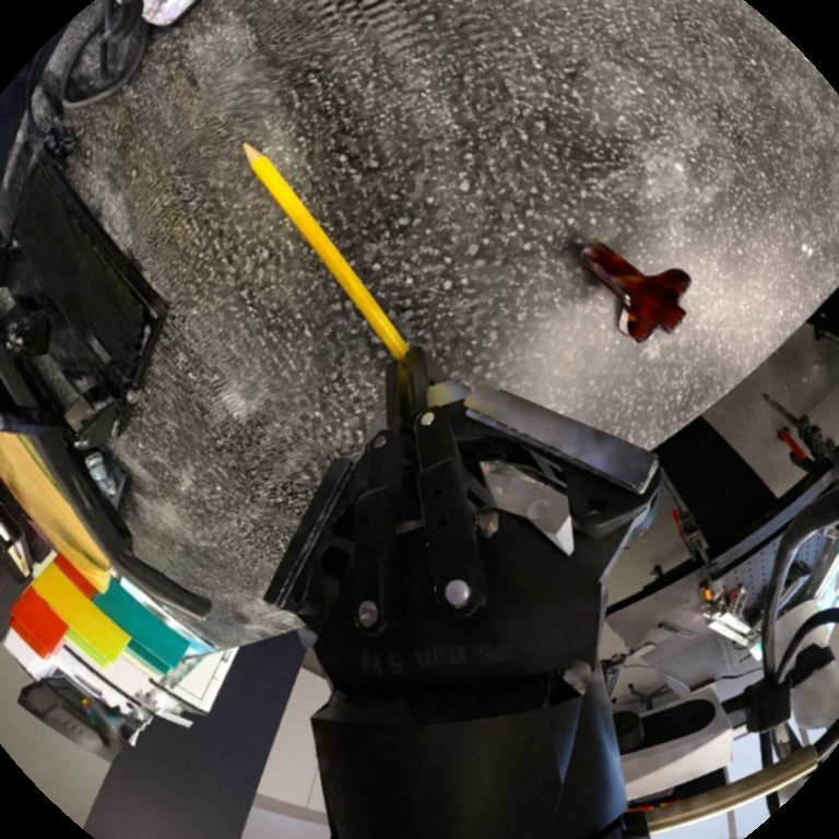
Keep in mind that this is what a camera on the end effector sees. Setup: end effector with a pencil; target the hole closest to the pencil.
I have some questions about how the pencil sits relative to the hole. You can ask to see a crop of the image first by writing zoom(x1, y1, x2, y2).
zoom(440, 430, 550, 540)
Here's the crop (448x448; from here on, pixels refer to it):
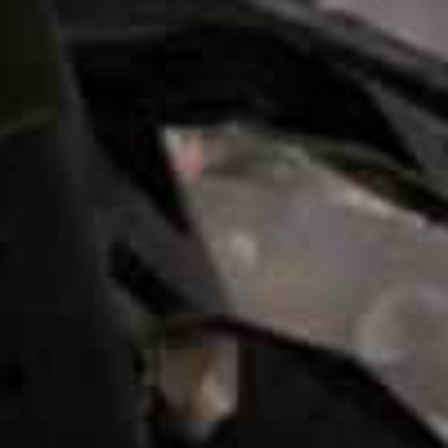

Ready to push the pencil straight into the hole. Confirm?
No. Swing the pencil's back end 9 deg away from the viewer, pivoting on its leading end. Shift the pencil 4.5 mm to the left and 2.8 mm toward the viewer. Then guide it straight in.
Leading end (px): (187, 164)
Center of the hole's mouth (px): (216, 266)
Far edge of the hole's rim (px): (202, 245)
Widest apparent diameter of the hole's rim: 89 px
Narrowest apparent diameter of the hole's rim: 51 px
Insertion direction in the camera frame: [0.57, 0.76, 0.32]
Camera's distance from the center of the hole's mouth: 19.9 cm
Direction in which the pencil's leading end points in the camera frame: [0.54, 0.70, 0.47]
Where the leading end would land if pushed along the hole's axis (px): (237, 236)
